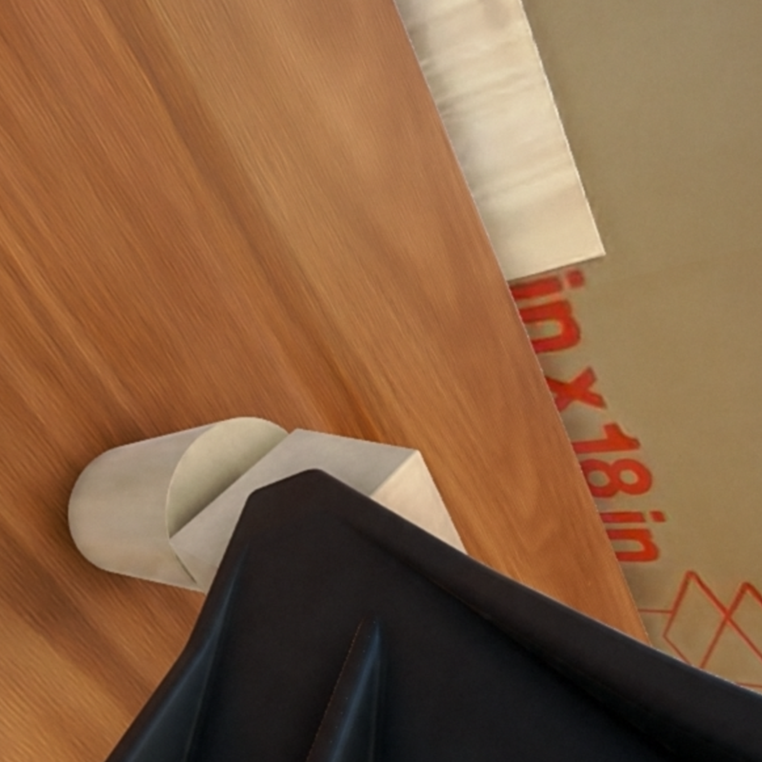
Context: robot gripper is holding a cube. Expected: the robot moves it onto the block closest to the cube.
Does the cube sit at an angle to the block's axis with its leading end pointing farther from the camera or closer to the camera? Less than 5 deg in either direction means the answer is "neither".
neither
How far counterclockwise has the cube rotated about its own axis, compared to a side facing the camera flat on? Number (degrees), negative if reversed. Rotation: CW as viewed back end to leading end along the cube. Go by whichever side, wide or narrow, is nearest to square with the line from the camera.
-28
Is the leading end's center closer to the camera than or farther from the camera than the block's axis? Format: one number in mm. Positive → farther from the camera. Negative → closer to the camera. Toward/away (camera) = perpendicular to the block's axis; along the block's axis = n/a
2.4
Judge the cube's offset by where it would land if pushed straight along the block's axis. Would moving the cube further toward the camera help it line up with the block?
Yes
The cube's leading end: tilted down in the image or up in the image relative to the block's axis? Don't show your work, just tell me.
Up
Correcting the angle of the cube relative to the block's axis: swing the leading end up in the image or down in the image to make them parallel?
Down
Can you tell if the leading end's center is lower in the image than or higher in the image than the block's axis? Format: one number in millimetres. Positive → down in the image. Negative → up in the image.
5.6
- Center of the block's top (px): [247, 507]
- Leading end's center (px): [276, 548]
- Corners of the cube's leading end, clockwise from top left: [165, 540], [296, 425], [367, 554], [257, 669]
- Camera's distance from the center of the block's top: 12.8 cm
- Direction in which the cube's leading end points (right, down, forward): [-0.60, -0.13, 0.79]
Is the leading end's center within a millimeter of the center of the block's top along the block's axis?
No
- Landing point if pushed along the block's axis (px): [250, 541]
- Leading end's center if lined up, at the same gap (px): [273, 513]
